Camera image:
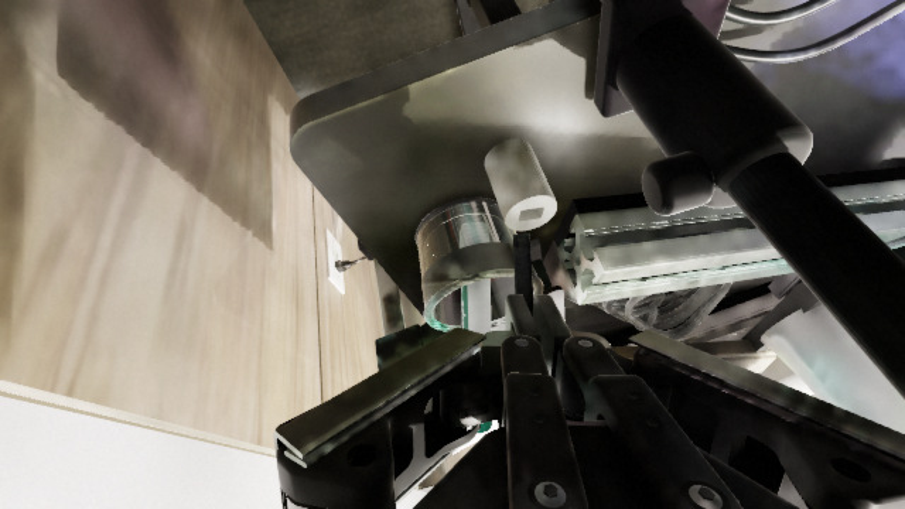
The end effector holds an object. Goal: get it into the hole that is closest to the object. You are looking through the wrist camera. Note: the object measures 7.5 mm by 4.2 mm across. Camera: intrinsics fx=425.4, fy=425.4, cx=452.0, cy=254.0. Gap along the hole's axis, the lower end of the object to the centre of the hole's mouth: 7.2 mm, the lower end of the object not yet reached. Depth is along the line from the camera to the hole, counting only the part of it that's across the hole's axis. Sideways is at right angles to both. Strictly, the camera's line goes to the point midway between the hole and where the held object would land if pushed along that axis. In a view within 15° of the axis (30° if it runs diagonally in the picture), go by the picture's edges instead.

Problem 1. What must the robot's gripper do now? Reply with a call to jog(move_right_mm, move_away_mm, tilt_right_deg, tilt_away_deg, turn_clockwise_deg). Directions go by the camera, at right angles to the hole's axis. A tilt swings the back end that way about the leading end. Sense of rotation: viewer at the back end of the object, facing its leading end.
jog(7.4, -2.2, 16, -2, 14)

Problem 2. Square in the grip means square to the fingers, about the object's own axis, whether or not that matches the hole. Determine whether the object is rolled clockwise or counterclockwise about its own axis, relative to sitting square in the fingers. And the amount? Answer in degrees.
Unclear from this view: probably between 7 deg clockwise and 28 deg counterclockwise. I'd look again from closer, or from another side.

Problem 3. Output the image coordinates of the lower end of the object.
[521, 235]

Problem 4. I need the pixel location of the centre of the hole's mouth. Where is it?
[531, 214]

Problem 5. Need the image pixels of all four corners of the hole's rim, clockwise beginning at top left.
[520, 210], [544, 206], [541, 218], [517, 221]

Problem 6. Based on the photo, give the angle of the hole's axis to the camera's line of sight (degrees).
55 deg

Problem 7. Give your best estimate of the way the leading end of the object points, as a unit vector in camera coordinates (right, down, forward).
[0.03, -0.90, 0.44]

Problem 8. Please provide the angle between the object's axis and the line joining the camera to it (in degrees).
62 deg

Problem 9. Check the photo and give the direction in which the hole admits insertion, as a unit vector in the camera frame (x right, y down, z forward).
[-0.21, -0.81, 0.54]

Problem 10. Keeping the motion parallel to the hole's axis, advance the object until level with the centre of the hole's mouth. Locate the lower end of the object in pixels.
[516, 223]

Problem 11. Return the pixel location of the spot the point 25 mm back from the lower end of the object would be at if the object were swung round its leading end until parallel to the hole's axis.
[539, 282]
